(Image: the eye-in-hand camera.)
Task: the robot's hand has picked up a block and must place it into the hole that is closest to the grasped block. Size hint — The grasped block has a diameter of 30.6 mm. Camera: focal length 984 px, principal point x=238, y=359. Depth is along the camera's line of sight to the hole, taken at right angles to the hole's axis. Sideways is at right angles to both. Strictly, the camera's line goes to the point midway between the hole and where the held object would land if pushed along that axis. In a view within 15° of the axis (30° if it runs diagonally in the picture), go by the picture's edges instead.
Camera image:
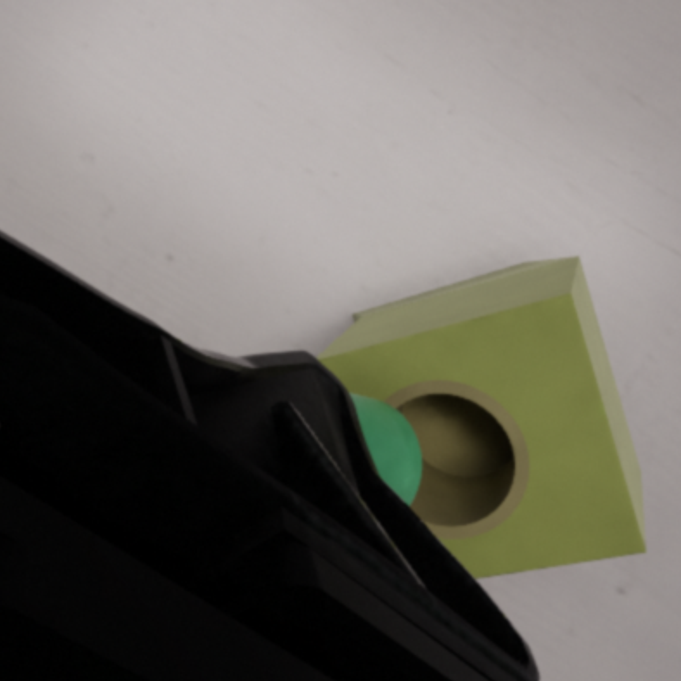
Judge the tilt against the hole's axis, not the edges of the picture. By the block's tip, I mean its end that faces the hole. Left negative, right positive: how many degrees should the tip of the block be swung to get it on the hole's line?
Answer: -22°
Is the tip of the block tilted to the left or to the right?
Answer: The tip is tilted to the right.
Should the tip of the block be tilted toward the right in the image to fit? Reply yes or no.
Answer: no
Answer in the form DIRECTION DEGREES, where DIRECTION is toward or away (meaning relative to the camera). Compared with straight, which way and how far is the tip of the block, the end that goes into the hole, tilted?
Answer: away 13
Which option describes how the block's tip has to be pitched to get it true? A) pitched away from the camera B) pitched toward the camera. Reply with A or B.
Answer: B
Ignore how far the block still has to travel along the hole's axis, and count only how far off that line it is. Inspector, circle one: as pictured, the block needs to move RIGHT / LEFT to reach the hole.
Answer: Right
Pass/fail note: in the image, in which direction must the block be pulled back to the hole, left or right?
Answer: Right
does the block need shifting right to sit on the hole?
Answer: yes
